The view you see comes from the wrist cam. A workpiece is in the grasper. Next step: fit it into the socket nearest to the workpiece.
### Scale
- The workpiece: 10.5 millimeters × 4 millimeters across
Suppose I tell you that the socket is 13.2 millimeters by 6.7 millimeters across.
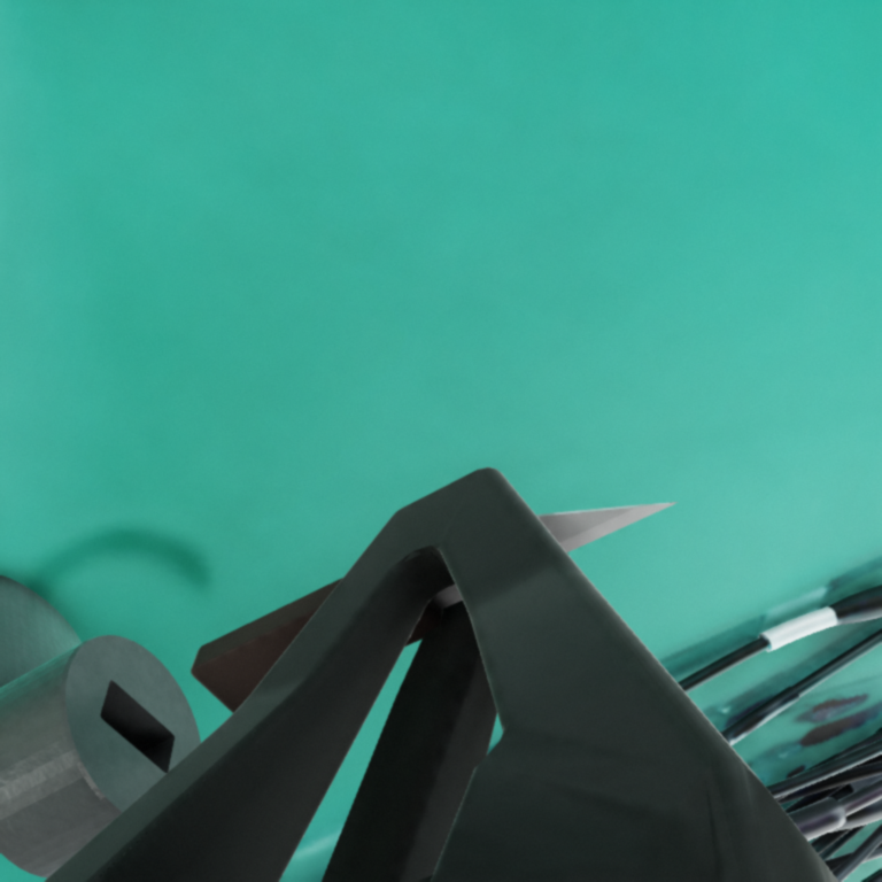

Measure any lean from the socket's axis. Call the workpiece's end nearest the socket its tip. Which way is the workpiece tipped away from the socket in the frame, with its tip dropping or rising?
rising
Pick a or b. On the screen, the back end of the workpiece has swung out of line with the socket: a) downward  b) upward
a
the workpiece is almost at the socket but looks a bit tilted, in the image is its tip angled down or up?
its tip is angled up.
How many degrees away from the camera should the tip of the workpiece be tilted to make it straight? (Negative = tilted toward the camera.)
-8°
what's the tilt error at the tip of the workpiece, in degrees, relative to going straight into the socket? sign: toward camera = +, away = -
-8°
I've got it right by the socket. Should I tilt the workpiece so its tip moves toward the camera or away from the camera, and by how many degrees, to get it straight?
Tip toward the camera, 8°
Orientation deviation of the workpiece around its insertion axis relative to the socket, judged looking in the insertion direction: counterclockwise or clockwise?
clockwise
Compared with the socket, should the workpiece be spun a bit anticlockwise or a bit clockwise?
anticlockwise
